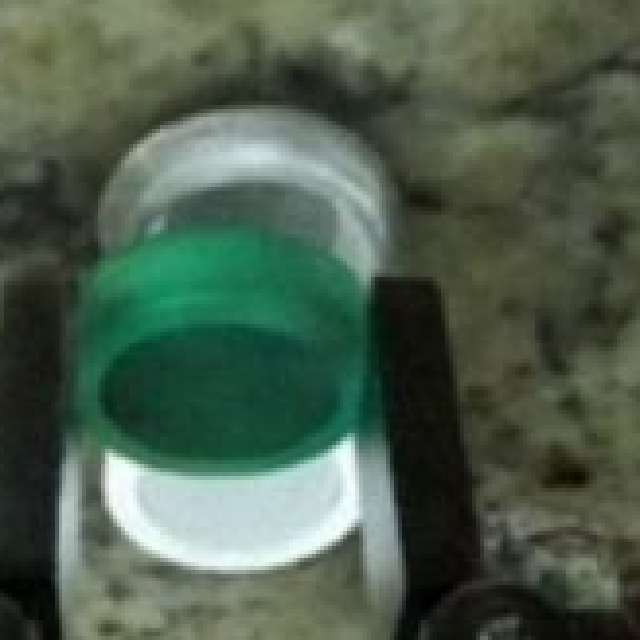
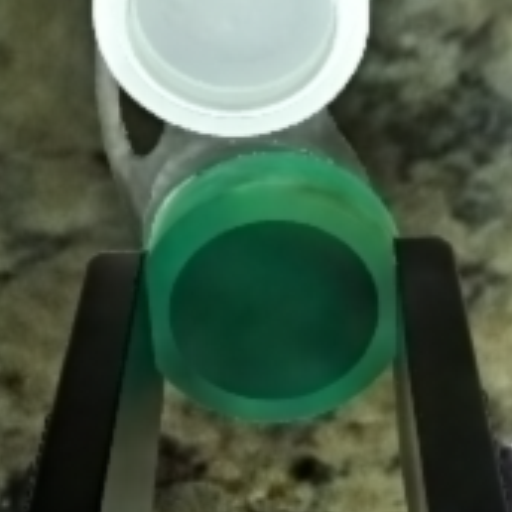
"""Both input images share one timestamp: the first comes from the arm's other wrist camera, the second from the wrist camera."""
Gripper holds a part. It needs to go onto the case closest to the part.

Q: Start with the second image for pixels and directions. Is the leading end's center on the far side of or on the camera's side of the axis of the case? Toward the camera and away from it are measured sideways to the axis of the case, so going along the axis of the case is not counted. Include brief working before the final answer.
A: The second image: leading end at [275, 265], case at [248, 244]
The first image: leading end at [220, 321], case at [254, 271]
Let g be the gap along the axis, d the offset away from the second image's camera, and s the offset to the right in the second image
s ≈ 3.5 mm
In the second image it looks 2.3 mm out along the axis: 0.63 g + 0.78 d - 0.02 s = 2.3
In the first image it looks 4.9 mm out along the axis: 0.7 g - 0.7 d - 0.13 s = 4.9
Solving: g = 5.9 mm, d = -1.7 mm
Answer: Camera's side

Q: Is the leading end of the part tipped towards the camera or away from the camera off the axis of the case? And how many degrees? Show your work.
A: If it were straight, the part would be seen about 40° from end-on
It's seen about 34° from end-on
Its tail end leans 40 - 34 = 6° towards the camera, so its leading end points away from the camera
Answer: 6 degrees away
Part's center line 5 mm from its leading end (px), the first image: [220, 362]
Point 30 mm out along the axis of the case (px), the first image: [267, 505]
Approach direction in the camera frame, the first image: [-0.05, -0.66, 0.75]
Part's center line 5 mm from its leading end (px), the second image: [274, 290]
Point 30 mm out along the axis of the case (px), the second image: [233, 443]
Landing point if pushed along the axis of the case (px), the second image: [276, 234]
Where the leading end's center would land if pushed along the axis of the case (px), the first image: [218, 280]
